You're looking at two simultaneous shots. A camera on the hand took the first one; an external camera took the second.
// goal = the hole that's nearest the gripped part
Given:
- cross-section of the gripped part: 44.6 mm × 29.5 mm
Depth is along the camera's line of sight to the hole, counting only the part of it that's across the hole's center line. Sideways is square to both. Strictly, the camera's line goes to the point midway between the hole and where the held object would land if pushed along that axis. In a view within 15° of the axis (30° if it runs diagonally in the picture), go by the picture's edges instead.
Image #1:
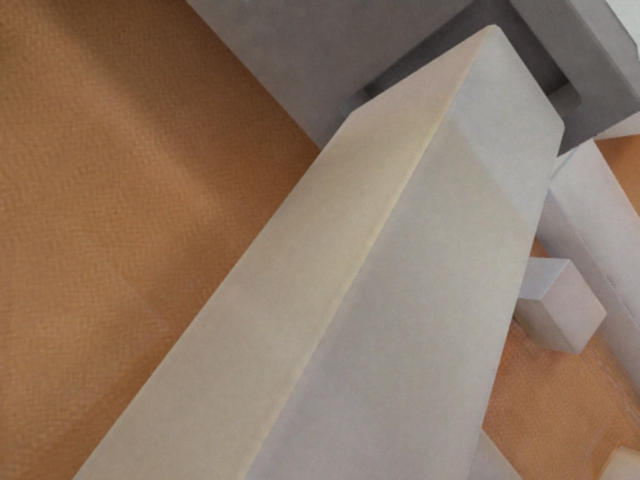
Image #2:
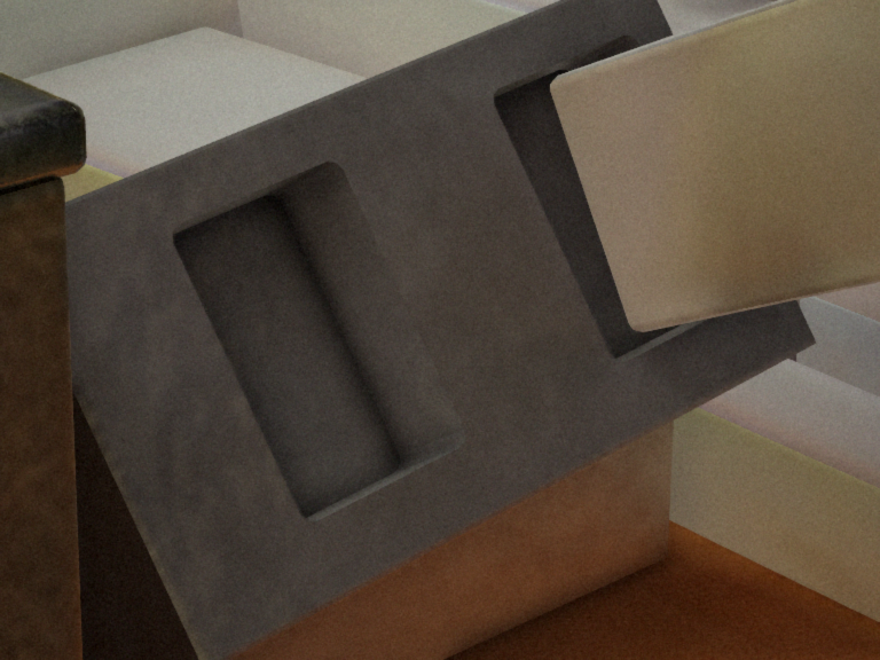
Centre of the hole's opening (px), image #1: [453, 105]
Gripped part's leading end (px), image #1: [452, 118]
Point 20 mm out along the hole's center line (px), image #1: [440, 143]
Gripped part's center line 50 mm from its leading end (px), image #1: [385, 242]
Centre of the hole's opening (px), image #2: [625, 195]
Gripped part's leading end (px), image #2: [648, 184]
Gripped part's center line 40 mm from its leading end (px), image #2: [808, 141]
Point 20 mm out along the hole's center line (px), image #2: [697, 162]
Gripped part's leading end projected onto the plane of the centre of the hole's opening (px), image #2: [628, 194]
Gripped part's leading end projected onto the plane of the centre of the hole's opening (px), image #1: [455, 108]
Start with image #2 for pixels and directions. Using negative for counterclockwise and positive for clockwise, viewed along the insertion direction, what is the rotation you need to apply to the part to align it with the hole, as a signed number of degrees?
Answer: -3°
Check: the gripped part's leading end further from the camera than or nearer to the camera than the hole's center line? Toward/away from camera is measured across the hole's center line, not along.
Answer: Further
